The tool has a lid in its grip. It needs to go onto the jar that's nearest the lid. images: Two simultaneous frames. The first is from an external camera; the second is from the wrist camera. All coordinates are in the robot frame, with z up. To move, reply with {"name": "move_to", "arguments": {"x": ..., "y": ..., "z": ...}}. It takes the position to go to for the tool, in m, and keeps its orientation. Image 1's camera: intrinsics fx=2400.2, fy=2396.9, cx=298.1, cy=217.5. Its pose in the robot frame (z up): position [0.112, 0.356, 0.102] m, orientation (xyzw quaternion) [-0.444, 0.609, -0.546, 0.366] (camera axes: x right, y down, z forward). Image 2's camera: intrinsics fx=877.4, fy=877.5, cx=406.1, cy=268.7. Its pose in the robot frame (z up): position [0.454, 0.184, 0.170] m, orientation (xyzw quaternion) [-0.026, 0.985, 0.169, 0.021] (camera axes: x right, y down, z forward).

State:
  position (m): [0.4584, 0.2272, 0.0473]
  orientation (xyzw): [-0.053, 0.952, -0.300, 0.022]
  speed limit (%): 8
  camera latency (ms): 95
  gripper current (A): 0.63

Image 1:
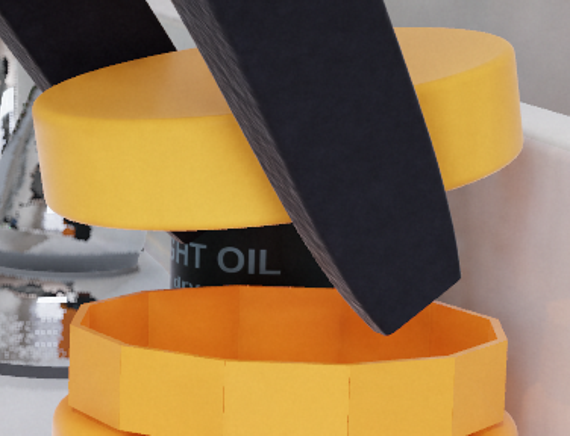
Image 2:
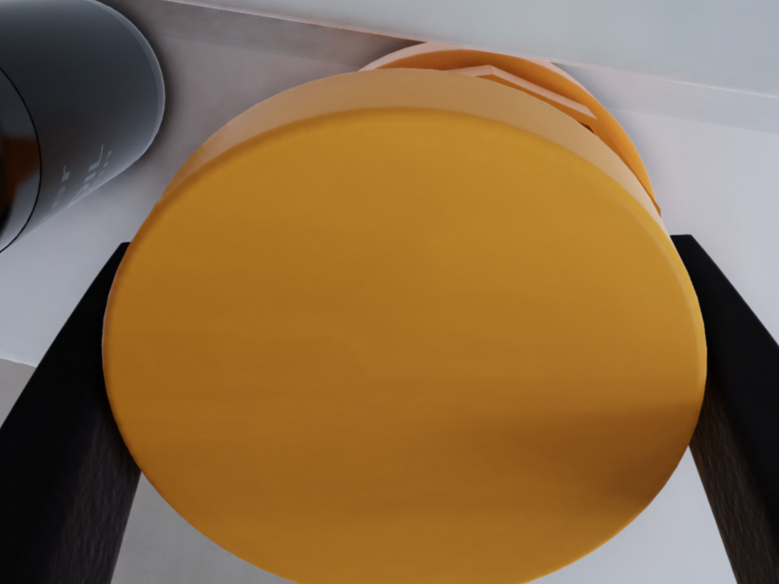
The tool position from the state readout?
[0.4584, 0.2272, 0.0473]
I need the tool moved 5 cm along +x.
{"name": "move_to", "arguments": {"x": 0.5084, "y": 0.2272, "z": 0.0473}}
